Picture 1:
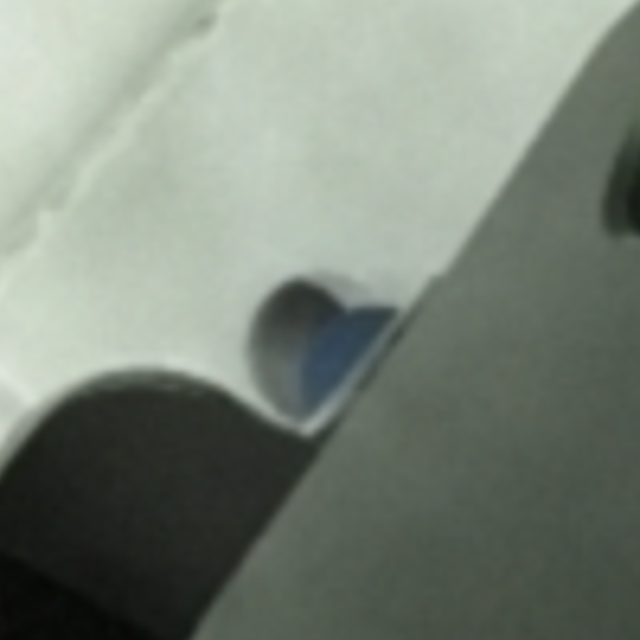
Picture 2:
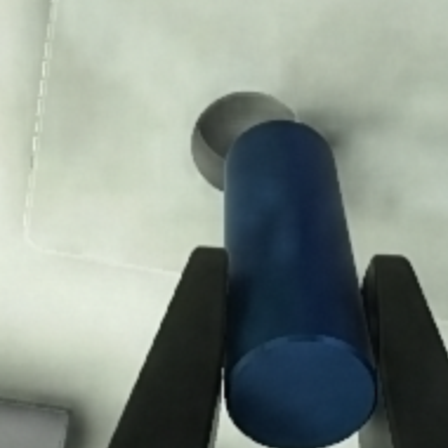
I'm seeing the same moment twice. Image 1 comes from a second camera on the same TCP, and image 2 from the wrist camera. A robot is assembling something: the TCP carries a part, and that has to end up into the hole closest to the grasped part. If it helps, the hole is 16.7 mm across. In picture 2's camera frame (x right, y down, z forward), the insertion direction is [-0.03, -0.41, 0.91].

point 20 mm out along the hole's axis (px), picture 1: (386, 348)
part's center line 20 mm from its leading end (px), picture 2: (287, 243)
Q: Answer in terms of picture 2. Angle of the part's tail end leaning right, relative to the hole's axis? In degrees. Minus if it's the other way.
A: +1.1
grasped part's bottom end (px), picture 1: (373, 380)
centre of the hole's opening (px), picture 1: (324, 350)
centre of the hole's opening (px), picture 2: (248, 145)
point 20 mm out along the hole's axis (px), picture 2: (247, 199)
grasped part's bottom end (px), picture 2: (279, 168)
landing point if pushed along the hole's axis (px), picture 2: (278, 153)
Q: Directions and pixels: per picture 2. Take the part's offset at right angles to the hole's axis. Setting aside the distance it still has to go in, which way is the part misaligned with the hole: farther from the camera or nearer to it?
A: Farther
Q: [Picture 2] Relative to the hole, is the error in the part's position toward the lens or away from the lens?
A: Away from the lens
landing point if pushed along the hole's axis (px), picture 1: (356, 379)
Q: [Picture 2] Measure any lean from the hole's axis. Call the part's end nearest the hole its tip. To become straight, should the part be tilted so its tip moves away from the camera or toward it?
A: It should be tilted so its tip moves away from the camera.
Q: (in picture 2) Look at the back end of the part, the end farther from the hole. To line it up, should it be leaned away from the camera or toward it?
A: Toward it
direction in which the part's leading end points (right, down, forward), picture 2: [-0.05, -0.52, 0.85]
